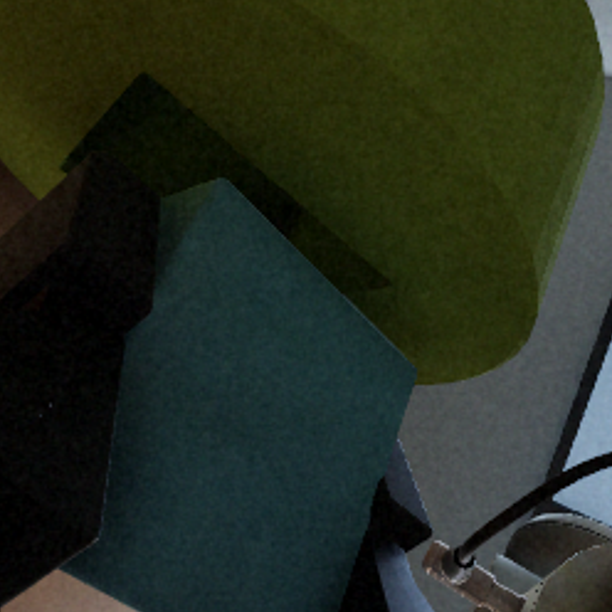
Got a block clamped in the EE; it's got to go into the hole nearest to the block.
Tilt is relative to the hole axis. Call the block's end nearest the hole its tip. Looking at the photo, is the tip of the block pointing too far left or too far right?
It's pointing too far left.

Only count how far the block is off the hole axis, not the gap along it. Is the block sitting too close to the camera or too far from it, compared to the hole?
Too far

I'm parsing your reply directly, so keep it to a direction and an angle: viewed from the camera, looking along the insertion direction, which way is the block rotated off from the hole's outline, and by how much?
clockwise 9°

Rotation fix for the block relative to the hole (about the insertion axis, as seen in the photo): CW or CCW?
CCW

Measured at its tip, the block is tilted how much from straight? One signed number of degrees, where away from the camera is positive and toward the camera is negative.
+5°

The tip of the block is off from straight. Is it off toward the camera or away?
away

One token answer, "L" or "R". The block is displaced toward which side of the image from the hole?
R
